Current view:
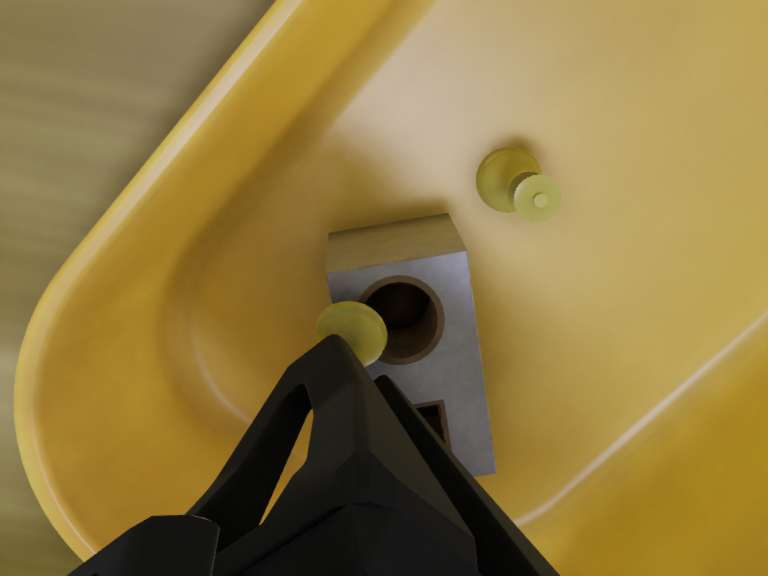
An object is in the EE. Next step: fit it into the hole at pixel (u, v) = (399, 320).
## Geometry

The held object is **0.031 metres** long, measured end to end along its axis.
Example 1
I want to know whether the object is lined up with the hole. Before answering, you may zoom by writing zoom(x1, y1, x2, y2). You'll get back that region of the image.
zoom(200, 210, 530, 540)
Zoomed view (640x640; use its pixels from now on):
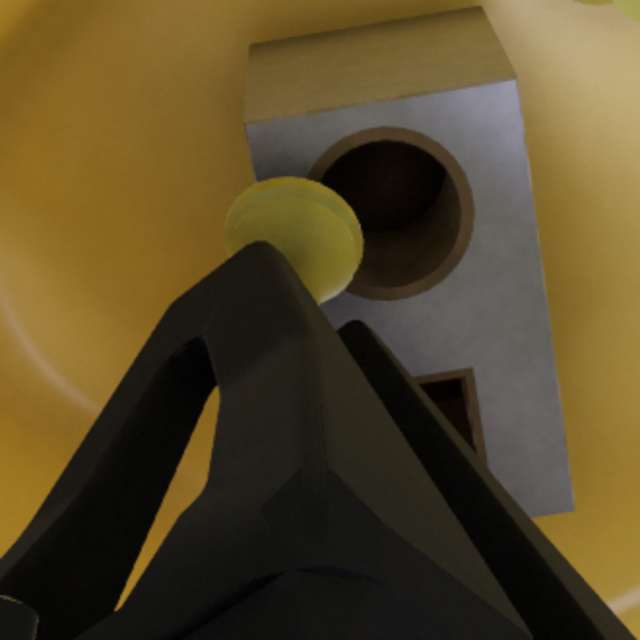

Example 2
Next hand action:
Swing the object's rear end 7.4 degrees to the right and 18.6 degrees toward the viewer, pivoting on its leading end. Shift the object 10.9 mm to the right and 1.8 mm away from the viewer. Then push it straight in.
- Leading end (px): x=294, y=232
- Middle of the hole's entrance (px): x=386, y=215
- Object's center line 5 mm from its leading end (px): x=290, y=261
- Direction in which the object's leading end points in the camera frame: [0.06, -0.61, 0.79]
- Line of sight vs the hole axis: 21.0 degrees
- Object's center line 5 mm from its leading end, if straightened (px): x=294, y=249
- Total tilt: 20.0 degrees
